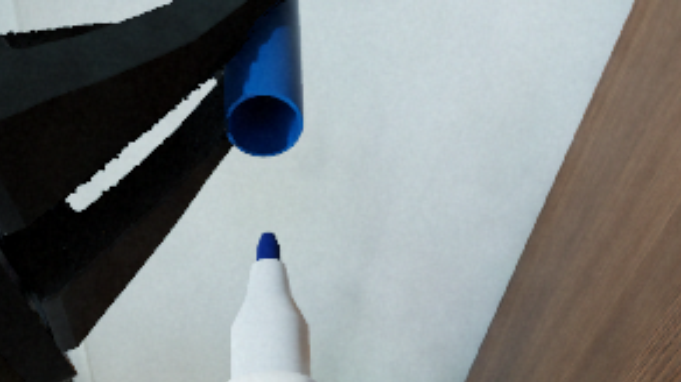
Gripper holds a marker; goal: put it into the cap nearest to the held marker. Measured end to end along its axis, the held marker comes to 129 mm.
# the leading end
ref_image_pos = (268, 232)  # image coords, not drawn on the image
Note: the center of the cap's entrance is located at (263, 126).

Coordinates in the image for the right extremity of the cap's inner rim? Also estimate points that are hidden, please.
(299, 126)
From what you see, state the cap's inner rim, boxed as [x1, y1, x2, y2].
[228, 95, 298, 154]
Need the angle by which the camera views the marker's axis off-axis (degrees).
57.1°
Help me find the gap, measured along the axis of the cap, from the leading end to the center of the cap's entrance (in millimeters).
30.0 mm
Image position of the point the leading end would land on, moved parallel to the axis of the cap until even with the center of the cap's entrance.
(267, 92)
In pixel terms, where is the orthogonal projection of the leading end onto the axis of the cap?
(264, 260)
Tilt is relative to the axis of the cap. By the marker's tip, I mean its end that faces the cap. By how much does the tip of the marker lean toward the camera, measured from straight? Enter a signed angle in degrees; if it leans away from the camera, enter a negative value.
5.6°
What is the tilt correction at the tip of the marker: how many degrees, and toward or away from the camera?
5.6° away from the camera
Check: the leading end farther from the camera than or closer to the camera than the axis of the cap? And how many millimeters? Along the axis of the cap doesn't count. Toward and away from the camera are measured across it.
closer, 7.4 mm
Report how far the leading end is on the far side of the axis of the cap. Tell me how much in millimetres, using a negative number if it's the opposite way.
-7.4
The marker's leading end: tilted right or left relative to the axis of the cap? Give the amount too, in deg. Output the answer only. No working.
left, 0.9°
